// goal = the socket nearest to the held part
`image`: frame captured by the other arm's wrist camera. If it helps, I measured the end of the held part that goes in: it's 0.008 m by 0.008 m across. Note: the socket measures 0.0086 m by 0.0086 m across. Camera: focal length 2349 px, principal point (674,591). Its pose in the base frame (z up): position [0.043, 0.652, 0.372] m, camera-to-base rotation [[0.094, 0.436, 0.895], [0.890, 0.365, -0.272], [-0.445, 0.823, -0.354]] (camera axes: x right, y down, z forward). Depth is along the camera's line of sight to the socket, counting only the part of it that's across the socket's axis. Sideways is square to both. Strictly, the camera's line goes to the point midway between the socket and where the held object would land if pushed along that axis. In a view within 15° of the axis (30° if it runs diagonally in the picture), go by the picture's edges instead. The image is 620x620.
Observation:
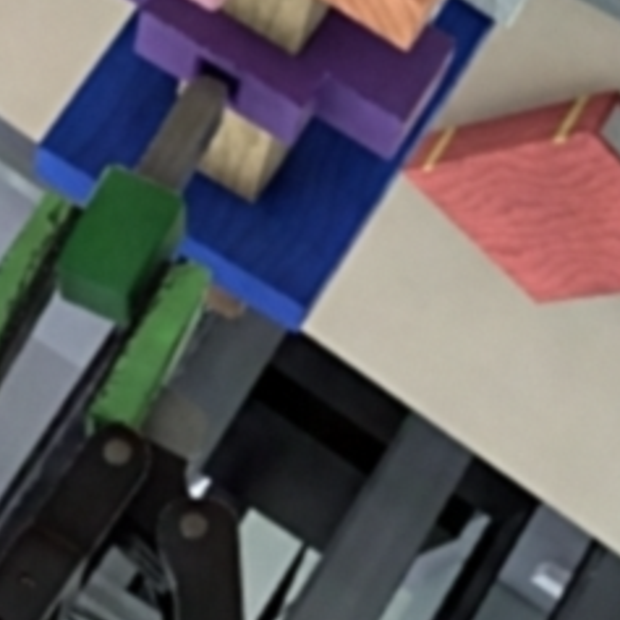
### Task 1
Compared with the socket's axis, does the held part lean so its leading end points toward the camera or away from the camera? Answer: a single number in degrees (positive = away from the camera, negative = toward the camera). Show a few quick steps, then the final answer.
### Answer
Leading end at (215,85)
50 mm back along its center line: (96,288)
If it were straight, that would be at (77,284)
The difference has a component of 5.8 px toward the camera
At about 1.8 px/mm, that's 5.8 / 1.8 = 3.2 mm
Its rear end leans asin(3.2 / 50) = 4° that way, so its leading end points away from the camera
=> 4
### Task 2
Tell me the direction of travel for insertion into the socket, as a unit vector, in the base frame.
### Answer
[0.00, 0.00, -1.00]
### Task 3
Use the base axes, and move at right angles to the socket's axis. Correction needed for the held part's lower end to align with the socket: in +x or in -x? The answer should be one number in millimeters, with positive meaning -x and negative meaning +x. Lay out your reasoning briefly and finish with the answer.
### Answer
Move right ≈ -0.3 mm, along [0.56, 0.83, 0.00]
Move away from the camera ≈ 4.3 mm, along [0.83, -0.56, 0.00]
x: -0.3 × 0.56 + 4.3 × 0.83 = 3.4 mm
=> -3.4
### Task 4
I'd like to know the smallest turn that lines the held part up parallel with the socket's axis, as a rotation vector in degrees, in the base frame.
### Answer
[5, 1, 0]
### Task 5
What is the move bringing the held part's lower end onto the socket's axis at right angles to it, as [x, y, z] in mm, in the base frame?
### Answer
[3.4, -2.7, 0.0]
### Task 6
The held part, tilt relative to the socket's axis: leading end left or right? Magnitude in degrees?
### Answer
Left, 4°
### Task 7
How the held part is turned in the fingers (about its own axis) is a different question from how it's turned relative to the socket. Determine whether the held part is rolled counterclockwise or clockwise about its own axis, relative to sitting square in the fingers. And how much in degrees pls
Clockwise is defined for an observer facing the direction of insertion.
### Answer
Hard to tell from this view: probably between 10° clockwise and 19° counterclockwise. A closer look or another angle would help.
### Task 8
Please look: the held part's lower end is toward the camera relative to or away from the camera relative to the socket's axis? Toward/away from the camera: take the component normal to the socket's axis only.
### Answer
Toward
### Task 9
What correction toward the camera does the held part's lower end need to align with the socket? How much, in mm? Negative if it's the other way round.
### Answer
-4.3
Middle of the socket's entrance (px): (217,79)
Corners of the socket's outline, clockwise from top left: (198,55), (240,81), (235,102), (194,77)
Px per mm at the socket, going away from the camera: 2.2
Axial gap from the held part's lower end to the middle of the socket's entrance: 3.4 mm
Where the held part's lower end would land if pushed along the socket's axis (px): (223,72)
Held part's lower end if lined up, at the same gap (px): (208,92)
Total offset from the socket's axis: 4.4 mm
